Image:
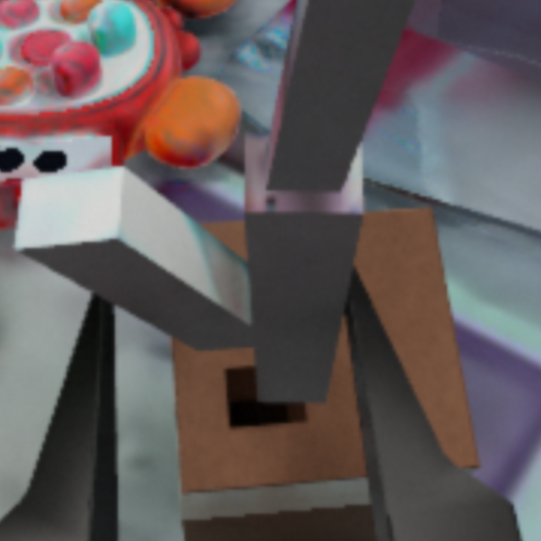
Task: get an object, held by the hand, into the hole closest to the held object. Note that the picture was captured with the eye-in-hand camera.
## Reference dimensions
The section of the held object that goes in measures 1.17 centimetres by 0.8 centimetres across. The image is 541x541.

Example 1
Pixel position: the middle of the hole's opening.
[265, 394]
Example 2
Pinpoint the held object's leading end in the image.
[291, 377]
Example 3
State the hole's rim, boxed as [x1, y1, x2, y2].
[224, 362, 307, 428]
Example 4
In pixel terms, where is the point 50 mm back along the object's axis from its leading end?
[304, 294]
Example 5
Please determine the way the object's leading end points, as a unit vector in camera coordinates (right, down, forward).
[0.02, 0.51, 0.86]
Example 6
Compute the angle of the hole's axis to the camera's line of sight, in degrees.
11 degrees
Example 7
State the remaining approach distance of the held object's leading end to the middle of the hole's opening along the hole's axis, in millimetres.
Hard to tell from nearly end-on: roughly 4 to 27 mm. A look from the side would settle it.
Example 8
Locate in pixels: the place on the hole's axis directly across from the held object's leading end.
[273, 373]
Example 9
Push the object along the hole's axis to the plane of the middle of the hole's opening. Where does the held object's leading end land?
[282, 398]
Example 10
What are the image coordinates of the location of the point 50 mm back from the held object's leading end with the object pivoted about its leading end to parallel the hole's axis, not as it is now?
[325, 297]
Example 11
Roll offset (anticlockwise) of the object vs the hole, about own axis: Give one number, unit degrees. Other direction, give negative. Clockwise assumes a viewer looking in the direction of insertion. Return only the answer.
-6
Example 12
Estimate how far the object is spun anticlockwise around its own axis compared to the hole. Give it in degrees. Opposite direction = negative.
-6
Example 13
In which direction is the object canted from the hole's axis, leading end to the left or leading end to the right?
right
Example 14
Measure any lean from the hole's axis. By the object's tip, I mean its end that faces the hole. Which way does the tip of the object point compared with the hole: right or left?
Right
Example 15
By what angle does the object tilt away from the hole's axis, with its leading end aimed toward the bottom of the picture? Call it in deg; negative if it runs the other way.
0
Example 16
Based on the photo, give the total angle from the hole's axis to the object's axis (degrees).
3 degrees
